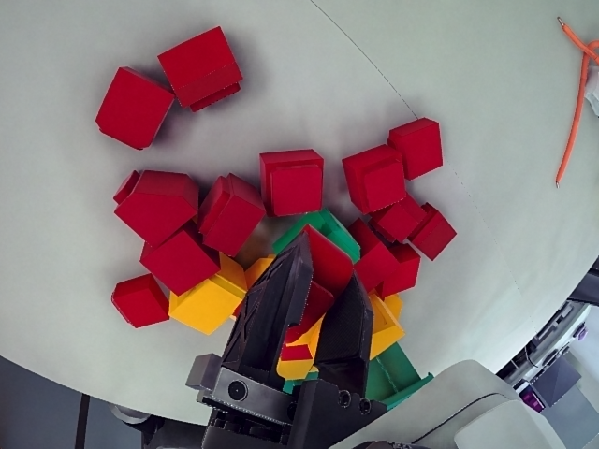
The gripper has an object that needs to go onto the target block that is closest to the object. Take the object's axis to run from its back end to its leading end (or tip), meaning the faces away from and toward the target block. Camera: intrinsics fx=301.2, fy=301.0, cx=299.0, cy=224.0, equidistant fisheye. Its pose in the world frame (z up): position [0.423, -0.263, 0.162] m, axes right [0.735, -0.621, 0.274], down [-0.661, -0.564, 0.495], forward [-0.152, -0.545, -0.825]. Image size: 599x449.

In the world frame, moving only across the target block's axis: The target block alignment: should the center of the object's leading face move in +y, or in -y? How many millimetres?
15.7 mm -y
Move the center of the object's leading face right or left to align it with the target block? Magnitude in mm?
21.2 mm right
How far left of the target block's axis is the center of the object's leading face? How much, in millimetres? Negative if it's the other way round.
21.2
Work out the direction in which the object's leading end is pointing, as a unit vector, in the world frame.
[-0.10, -0.20, -0.98]
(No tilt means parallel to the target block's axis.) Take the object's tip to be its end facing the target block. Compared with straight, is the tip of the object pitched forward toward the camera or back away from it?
The tip is pitched back away from the camera.
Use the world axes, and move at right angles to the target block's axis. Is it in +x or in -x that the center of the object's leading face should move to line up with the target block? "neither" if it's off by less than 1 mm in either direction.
+x
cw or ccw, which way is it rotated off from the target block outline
ccw
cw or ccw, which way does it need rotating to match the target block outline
cw
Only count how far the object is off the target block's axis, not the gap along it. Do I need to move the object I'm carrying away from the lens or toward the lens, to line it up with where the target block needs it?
I need to move it away from the lens.
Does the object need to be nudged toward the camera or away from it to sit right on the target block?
Away from it
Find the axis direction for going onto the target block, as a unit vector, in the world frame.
[0.00, 0.00, -1.00]
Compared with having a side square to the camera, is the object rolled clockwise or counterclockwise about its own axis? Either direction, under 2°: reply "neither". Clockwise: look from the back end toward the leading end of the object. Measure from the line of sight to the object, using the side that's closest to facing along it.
counterclockwise
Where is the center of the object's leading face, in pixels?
(291, 283)
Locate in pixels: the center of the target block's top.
(323, 265)
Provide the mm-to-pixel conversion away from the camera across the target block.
1.2
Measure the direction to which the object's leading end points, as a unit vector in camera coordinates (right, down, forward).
[-0.22, -0.31, 0.93]
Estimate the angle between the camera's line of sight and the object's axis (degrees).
31
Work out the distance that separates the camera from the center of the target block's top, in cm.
18.0 cm
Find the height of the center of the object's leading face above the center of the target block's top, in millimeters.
11.3
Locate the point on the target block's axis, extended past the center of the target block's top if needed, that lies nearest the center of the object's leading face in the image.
(330, 277)
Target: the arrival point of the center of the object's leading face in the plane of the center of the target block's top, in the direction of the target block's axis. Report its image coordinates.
(286, 271)
